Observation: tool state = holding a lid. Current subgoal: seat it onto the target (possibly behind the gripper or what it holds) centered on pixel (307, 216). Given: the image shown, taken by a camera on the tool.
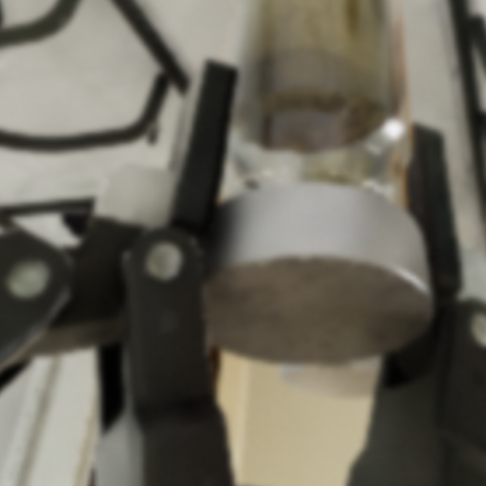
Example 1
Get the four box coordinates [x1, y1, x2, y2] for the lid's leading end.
[191, 179, 422, 299]
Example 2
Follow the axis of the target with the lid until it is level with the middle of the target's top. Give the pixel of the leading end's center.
x=307, y=220
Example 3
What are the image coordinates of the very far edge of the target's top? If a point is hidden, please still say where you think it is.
x=305, y=256
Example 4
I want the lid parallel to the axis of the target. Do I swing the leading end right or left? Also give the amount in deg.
3° right
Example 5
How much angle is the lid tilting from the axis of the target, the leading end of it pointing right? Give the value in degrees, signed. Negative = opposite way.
-3
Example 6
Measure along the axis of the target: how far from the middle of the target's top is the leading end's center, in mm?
5.6 mm
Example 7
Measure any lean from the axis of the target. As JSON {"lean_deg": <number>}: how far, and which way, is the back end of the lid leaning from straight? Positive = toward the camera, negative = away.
{"lean_deg": 6}
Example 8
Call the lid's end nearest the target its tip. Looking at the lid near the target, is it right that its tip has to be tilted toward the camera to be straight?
Yes
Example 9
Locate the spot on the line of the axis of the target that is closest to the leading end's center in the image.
x=306, y=243
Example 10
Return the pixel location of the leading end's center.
x=306, y=247
